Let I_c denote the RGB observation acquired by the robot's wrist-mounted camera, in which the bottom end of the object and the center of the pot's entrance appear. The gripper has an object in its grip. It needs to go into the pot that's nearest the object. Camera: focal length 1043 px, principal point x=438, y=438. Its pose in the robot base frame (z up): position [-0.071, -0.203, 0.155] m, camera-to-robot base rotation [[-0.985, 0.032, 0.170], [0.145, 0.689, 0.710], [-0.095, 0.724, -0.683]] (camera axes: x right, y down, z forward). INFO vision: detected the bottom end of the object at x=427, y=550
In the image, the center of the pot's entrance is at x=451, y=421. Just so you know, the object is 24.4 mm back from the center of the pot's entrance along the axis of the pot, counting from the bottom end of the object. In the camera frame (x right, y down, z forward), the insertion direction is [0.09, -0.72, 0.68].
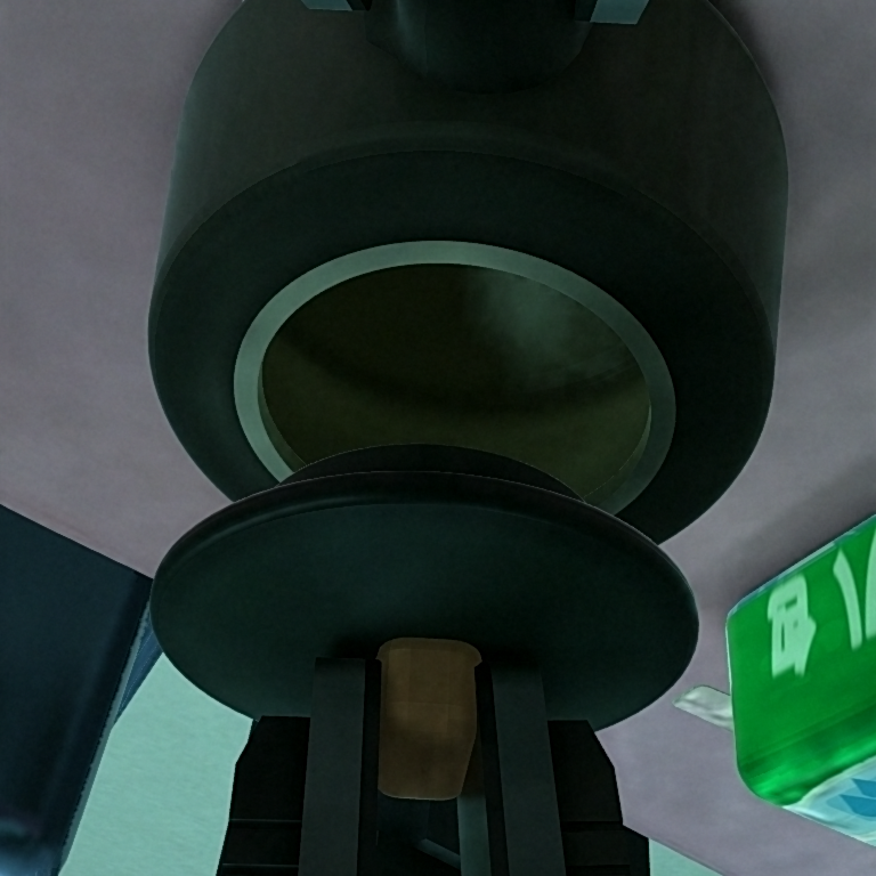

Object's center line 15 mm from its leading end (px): x=421, y=665
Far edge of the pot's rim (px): x=436, y=540
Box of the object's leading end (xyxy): [252, 442, 604, 634]
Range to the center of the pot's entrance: 14.3 cm
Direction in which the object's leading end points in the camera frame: [0.04, -0.78, 0.62]
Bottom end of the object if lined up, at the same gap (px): x=434, y=564
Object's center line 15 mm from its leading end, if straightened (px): x=413, y=659
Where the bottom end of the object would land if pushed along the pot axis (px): x=446, y=407
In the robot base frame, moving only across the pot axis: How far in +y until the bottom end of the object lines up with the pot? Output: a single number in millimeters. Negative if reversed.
2.7
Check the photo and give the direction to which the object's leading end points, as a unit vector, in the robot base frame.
[0.05, -0.09, -0.99]
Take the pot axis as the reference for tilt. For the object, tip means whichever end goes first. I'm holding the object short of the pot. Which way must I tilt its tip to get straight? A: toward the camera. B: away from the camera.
B
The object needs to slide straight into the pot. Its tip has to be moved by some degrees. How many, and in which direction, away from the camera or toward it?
4.4 degrees, away from the camera.
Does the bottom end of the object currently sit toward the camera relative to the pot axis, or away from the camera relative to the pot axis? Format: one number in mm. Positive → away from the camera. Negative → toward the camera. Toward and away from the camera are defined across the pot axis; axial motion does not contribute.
-2.5
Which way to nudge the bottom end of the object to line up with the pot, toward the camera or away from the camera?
Away
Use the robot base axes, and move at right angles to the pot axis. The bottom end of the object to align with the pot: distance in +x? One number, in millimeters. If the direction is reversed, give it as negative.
-0.4
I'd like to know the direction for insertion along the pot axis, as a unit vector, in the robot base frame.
[0.00, 0.00, -1.00]
